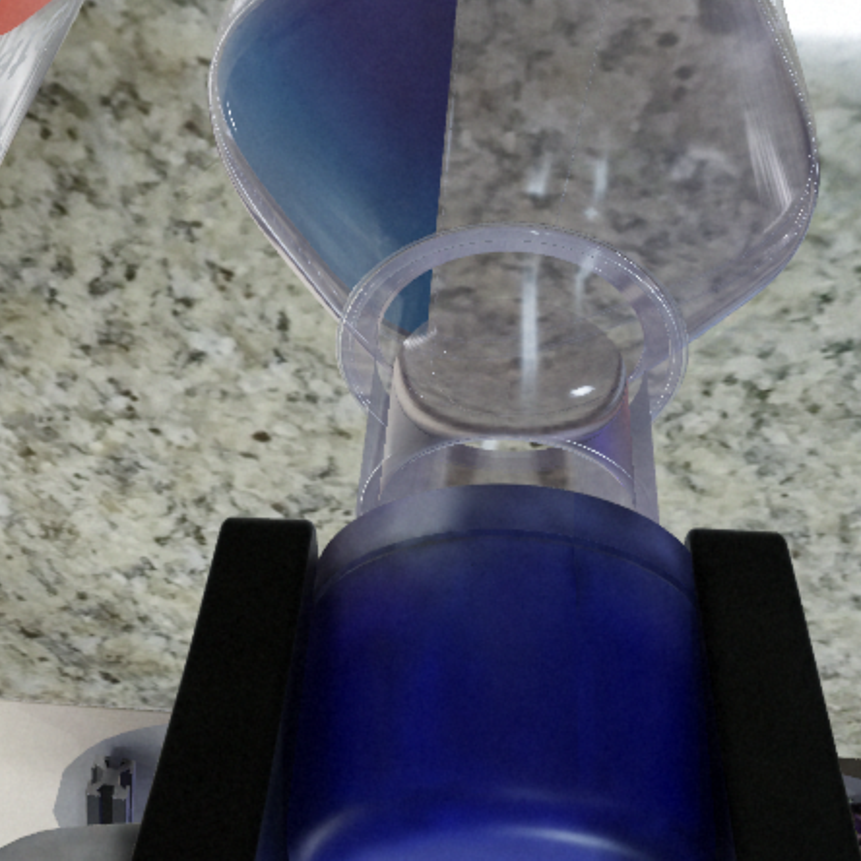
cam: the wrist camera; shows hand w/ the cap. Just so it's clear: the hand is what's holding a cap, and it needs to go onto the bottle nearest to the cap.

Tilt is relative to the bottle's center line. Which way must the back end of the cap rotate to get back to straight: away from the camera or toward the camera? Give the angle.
Toward the camera, 3.6°

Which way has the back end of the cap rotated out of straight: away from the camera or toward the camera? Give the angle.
Away from the camera, 3.6°

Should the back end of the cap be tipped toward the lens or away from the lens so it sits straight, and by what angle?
Toward the lens, 3.6°
